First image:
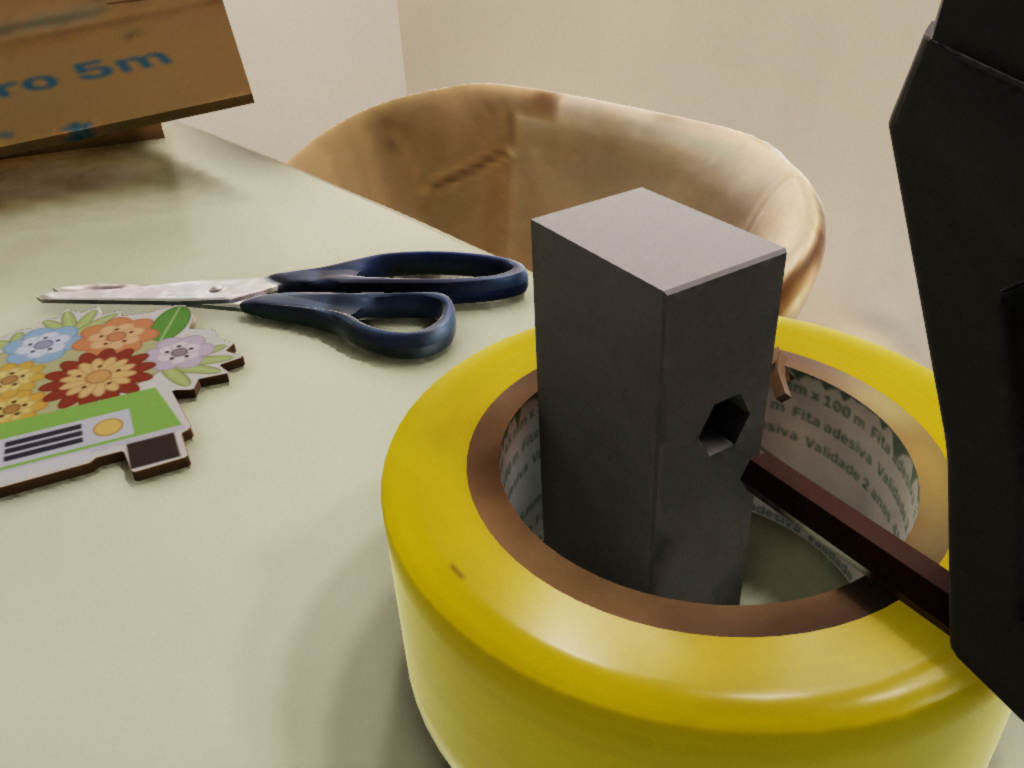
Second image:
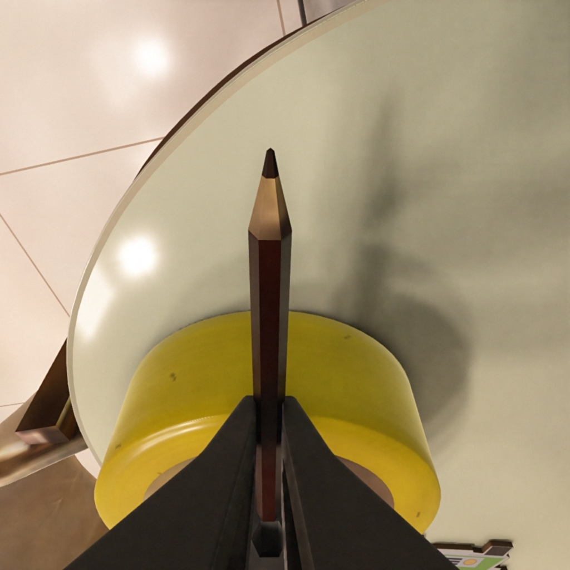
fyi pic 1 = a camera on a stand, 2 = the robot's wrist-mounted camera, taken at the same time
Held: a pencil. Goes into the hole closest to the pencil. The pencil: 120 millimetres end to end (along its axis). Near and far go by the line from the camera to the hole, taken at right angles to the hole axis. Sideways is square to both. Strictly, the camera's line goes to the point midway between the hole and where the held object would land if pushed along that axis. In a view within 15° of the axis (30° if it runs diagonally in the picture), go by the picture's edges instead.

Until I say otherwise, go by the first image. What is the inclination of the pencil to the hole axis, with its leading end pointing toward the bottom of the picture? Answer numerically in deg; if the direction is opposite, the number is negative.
0

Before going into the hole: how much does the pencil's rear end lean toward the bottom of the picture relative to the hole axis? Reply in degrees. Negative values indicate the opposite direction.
0

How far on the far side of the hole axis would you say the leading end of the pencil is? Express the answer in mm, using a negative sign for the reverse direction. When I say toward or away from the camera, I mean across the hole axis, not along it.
+4

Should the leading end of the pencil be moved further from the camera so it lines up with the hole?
No
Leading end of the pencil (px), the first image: (756, 470)
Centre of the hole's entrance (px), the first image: (724, 425)
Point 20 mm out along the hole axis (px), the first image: (815, 485)
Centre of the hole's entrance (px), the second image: (269, 538)
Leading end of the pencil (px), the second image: (268, 511)
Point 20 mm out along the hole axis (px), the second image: (268, 508)
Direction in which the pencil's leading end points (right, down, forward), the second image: [-0.03, 0.78, 0.62]
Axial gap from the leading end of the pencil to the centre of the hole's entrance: 8 mm
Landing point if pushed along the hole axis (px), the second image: (268, 522)
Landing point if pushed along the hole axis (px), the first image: (723, 447)

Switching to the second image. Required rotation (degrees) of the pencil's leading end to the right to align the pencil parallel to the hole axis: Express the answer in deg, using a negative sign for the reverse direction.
+1

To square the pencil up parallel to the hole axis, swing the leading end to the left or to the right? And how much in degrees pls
Right, 1°

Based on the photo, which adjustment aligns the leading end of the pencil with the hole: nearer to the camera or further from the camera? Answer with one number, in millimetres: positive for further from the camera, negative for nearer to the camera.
-5

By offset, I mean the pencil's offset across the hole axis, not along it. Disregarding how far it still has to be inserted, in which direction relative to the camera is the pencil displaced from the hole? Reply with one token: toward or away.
away
